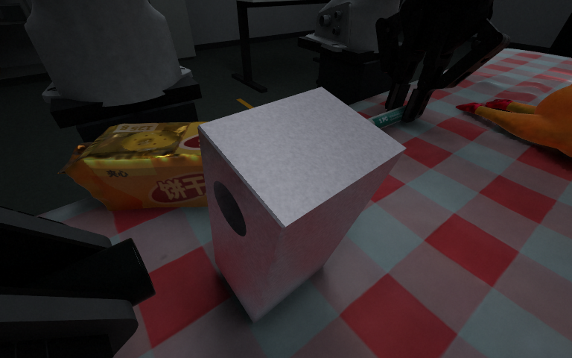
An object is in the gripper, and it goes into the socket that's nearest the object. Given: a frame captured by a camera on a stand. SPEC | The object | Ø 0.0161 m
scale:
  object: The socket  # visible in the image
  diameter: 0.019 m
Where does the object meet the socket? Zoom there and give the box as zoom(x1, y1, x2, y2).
zoom(90, 110, 330, 350)
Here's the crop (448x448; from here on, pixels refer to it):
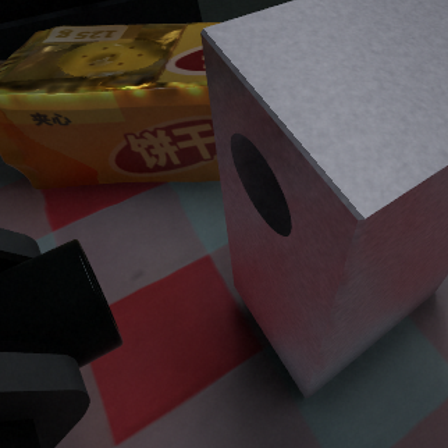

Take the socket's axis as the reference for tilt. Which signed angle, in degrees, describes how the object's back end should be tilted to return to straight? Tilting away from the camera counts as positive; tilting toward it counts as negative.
+2.0°

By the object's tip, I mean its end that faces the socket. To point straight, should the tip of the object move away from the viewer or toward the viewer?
toward

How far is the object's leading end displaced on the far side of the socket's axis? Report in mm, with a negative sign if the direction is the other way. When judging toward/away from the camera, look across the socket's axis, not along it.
1.4

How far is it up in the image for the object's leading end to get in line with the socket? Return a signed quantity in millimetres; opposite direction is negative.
2.7
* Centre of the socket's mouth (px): [259, 185]
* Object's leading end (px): [101, 290]
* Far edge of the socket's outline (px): [246, 193]
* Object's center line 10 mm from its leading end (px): [17, 331]
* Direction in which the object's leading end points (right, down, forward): [0.77, -0.35, 0.53]
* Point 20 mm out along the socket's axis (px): [137, 249]
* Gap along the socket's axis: 26.3 mm
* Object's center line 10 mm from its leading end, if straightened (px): [19, 335]
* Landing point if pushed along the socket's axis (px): [264, 200]
